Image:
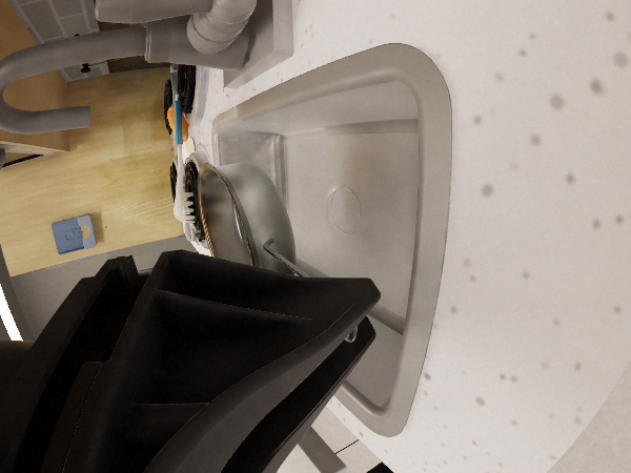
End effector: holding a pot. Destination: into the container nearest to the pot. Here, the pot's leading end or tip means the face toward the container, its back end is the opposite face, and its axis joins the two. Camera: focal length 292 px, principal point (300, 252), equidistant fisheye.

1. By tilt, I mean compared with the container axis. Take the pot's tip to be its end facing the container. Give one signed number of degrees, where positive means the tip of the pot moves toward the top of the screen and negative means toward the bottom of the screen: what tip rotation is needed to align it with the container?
-6

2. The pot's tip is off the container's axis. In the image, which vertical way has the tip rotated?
Up

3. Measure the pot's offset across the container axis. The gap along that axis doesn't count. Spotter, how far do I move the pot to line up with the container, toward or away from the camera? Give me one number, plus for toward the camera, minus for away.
-7.2 mm

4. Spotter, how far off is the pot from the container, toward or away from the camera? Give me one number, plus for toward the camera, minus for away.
+7.2 mm
